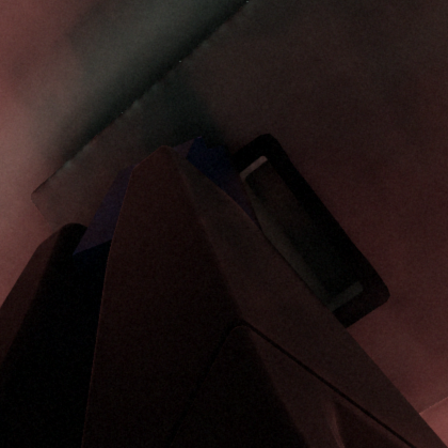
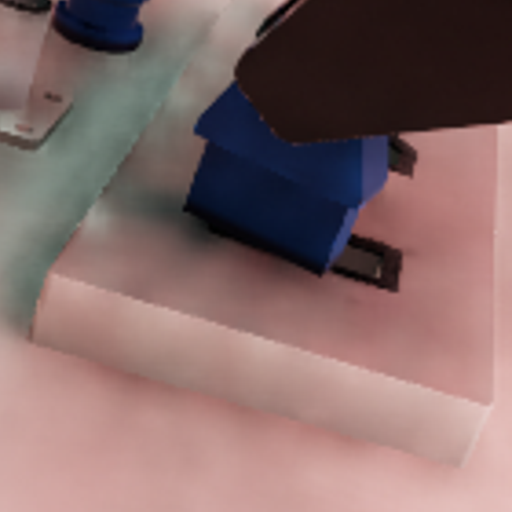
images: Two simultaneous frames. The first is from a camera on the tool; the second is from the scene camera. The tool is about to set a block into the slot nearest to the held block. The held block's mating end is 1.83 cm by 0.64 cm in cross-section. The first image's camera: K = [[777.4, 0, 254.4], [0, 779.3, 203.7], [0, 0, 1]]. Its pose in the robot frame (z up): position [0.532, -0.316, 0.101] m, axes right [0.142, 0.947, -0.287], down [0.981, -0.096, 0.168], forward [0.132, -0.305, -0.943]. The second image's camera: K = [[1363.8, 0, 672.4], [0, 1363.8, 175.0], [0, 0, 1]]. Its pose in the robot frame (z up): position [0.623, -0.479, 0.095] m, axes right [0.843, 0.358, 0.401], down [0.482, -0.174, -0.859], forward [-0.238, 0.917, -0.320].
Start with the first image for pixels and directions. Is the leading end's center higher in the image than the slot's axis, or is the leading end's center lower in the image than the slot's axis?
higher
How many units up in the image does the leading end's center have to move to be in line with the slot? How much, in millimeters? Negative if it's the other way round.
-1
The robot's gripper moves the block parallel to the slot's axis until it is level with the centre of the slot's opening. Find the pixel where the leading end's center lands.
(235, 224)
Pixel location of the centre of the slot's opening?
(289, 240)
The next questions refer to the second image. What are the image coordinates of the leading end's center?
(262, 235)
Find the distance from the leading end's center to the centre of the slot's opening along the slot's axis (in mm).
1
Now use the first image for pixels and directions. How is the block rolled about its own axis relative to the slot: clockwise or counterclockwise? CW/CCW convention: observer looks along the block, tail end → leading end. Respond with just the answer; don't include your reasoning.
clockwise
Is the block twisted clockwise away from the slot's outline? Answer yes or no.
Yes
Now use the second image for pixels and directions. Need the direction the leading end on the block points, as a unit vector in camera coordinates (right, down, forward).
[-0.41, 0.86, 0.31]
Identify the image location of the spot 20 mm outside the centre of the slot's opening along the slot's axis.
(359, 100)
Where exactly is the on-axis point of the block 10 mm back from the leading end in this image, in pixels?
(289, 164)
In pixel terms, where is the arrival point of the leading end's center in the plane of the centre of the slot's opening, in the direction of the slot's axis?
(260, 242)
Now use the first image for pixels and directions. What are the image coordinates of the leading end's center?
(232, 225)
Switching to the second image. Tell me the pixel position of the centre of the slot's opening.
(307, 241)
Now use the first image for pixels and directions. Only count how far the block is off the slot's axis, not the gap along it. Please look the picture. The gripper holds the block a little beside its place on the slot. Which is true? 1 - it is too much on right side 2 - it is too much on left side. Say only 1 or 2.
2
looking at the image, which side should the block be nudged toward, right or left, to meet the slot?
right
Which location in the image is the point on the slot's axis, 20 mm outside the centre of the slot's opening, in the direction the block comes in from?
(235, 286)
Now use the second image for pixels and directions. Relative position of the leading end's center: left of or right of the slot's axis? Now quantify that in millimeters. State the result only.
5 mm left
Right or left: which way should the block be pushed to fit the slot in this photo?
It should be pushed to the right.
